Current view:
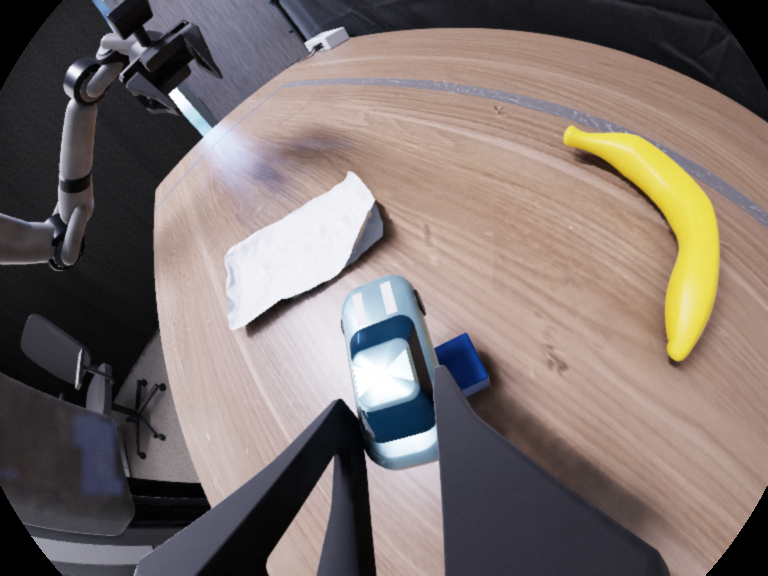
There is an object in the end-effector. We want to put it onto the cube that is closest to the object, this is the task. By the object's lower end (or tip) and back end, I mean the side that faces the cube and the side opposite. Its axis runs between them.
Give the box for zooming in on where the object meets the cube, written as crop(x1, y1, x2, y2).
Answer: crop(290, 230, 540, 480)
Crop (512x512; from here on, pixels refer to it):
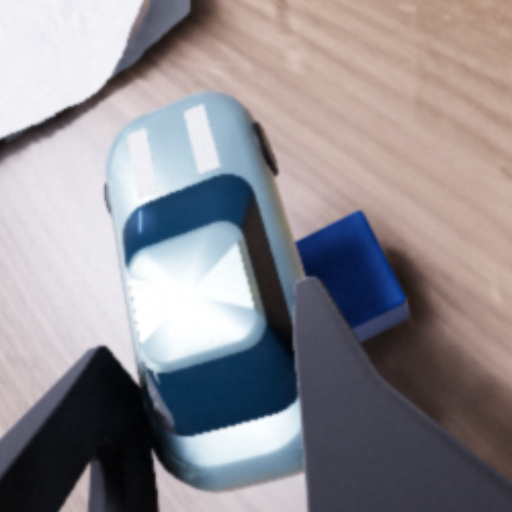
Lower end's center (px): [224, 286]

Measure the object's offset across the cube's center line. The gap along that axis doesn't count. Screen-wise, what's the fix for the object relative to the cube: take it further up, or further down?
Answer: Take it further up on the screen.
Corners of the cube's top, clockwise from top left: [264, 254], [360, 205], [409, 300], [306, 351]

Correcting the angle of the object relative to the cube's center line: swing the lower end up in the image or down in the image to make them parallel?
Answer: Up

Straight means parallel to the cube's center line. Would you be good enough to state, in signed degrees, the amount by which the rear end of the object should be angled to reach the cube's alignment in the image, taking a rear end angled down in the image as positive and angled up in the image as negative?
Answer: +2°

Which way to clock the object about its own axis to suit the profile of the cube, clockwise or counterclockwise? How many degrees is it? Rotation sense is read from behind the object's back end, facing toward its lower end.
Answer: Counterclockwise, 7°

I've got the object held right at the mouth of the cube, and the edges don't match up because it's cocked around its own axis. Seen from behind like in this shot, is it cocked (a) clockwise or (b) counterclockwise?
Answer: a
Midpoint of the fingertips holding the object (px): [213, 341]
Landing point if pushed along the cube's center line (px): [270, 316]

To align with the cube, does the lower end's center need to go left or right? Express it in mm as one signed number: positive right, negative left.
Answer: 15.7
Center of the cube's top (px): [334, 277]
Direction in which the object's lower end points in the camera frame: [0.37, 0.49, 0.79]
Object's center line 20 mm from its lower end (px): [182, 253]
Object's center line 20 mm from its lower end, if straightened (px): [182, 259]
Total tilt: 2°
